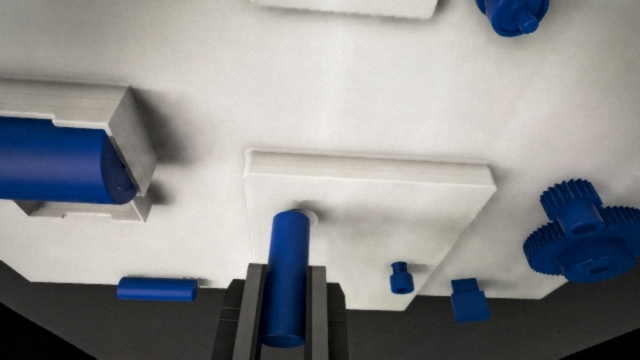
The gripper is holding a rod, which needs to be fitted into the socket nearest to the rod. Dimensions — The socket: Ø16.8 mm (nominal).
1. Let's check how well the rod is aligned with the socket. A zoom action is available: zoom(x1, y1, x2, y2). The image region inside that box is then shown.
zoom(160, 100, 420, 360)
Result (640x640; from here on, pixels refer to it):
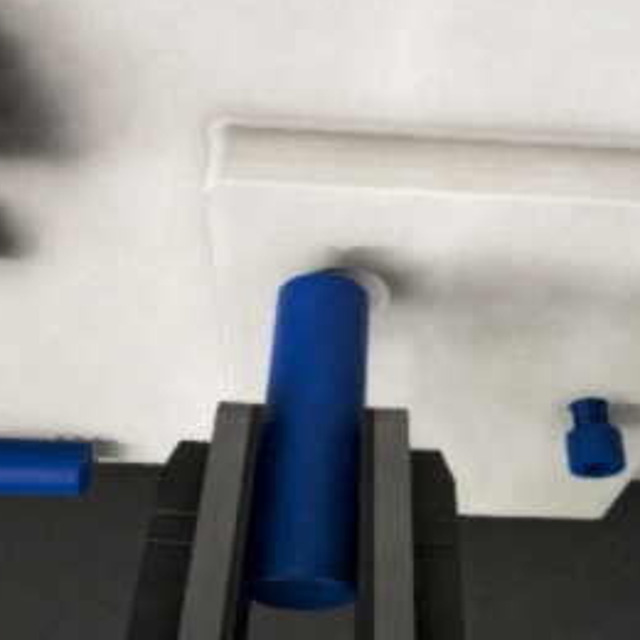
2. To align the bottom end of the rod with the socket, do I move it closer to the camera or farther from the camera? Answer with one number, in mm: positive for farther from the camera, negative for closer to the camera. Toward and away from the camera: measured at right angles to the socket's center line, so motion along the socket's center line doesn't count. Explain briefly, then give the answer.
Leading end at (324, 296), socket at (343, 293)
Gap along the axis ≈ 7.6 mm
Pushed straight in, it lands at (326, 261)
Its miss has a component of 31.4 px closer to the camera
Scale that way ≈ 3.0 px/mm
Offset = 31.4 / 3.0 = 10.5 mm
Answer: 10.5
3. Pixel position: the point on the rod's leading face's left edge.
(277, 294)
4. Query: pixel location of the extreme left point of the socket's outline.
(298, 291)
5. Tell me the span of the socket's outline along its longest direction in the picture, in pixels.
89
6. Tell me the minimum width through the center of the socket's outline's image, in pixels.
48
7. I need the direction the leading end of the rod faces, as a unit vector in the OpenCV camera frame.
[0.02, -0.78, 0.63]
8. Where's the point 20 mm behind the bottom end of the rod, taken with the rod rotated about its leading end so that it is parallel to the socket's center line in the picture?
(317, 402)
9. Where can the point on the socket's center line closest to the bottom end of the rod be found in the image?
(341, 328)
